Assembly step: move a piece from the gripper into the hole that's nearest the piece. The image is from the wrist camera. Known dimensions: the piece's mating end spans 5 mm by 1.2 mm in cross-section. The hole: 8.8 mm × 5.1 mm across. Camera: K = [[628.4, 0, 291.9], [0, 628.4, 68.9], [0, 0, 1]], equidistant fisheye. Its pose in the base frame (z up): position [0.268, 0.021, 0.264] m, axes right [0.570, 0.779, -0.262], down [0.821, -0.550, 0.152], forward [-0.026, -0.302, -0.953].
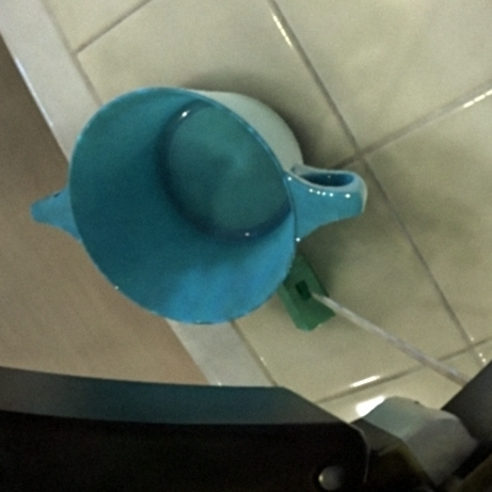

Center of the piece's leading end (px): (311, 292)
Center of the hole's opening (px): (303, 290)
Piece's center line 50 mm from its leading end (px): (348, 315)
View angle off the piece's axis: 18 degrees
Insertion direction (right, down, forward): [-0.32, 0.28, 0.91]
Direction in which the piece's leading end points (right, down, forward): [-0.23, 0.18, 0.96]
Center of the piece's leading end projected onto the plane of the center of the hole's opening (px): (307, 292)
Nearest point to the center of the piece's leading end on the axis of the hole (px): (308, 291)
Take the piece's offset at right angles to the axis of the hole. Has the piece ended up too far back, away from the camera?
Yes
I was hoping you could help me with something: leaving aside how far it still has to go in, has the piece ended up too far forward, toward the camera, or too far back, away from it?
back
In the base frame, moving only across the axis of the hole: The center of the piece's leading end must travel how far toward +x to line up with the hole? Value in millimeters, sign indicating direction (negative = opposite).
-1.5
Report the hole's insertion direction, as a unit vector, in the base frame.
[0.02, -0.68, -0.74]
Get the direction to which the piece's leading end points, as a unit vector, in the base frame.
[-0.01, -0.56, -0.83]
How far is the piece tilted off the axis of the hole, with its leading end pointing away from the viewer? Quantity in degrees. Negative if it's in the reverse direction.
5
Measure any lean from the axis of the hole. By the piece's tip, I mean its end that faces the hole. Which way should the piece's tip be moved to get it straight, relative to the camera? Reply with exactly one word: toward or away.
toward
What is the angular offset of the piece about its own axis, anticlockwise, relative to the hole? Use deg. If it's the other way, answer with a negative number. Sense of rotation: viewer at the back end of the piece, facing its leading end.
7
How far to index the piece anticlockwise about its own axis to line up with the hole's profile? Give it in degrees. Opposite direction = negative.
-7
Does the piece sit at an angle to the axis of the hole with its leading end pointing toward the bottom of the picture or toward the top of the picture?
Up
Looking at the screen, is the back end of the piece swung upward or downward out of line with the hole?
downward
